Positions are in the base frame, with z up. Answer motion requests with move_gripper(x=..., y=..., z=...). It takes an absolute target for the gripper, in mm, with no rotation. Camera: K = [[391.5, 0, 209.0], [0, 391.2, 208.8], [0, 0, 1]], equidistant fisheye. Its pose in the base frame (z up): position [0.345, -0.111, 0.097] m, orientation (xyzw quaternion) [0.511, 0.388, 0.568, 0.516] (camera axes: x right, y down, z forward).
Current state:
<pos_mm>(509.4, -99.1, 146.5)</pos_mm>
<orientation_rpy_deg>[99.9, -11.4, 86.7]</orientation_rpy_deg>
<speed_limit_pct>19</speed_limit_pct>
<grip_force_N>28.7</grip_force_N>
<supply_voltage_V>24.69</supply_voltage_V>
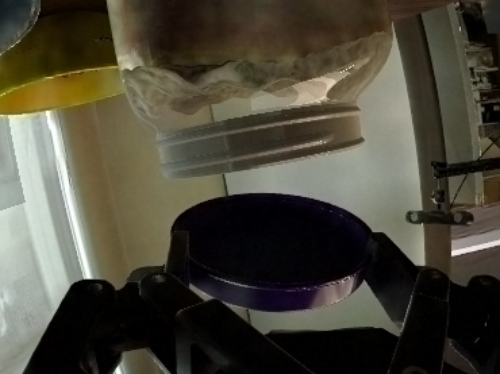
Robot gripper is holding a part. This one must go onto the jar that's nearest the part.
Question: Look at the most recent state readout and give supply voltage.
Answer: 24.69 V
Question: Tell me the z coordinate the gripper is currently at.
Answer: 146.5
